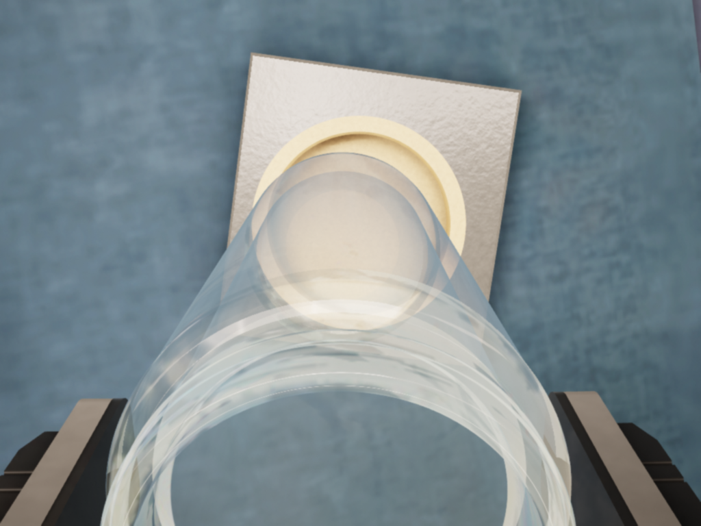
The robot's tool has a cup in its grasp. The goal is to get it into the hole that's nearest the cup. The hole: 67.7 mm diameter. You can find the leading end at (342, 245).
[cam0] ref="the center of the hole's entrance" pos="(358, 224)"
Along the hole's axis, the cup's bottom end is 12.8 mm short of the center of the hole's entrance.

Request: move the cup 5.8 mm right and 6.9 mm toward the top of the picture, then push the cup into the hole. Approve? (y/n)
No. Tilt the cup's tail end 9° toward the top of the picture, pivoting on its leading end. Then make that move, and guide it straight in.
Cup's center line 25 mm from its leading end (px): (342, 262)
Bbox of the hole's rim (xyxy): [267, 132, 449, 314]
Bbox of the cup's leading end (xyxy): [249, 152, 435, 333]
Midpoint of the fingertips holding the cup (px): (339, 446)
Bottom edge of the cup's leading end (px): (342, 334)
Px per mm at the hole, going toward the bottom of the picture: 2.7
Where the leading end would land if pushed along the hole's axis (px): (342, 243)
